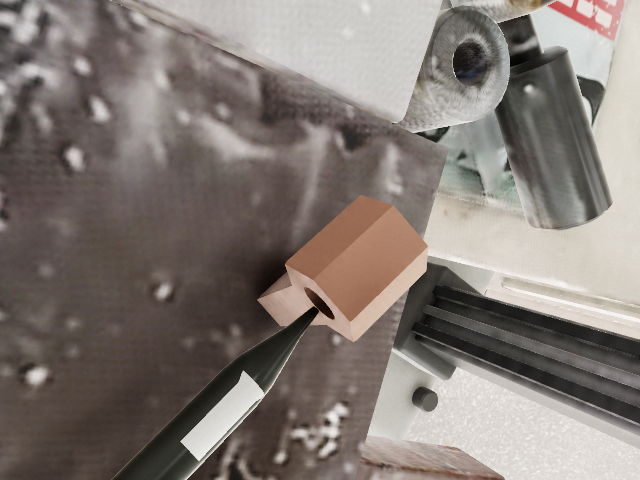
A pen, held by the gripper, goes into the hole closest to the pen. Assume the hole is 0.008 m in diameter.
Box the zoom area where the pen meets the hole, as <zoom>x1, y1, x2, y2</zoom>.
<zoom>180, 260, 360, 440</zoom>
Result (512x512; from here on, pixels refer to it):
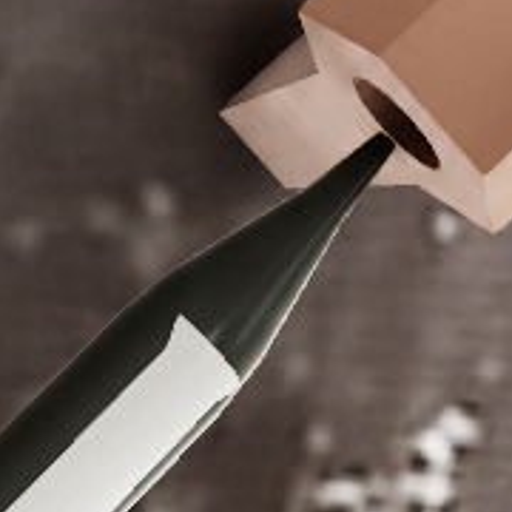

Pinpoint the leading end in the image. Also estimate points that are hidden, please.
(387, 140)

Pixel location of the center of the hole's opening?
(396, 123)

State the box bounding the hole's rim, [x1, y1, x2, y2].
[352, 76, 440, 169]

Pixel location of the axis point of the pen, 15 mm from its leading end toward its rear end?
(225, 304)

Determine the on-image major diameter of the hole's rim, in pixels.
126 px

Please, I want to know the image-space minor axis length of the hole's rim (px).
28 px

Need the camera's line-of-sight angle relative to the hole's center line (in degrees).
77°

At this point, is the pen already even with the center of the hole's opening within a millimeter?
Yes

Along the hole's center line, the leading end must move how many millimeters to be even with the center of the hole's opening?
0.8 mm

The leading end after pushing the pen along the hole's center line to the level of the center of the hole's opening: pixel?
(395, 132)

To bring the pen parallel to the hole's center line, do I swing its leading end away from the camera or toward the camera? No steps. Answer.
Toward

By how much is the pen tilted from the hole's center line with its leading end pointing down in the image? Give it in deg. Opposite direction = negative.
-2

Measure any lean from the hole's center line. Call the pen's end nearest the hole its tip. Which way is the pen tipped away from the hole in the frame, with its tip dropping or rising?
rising
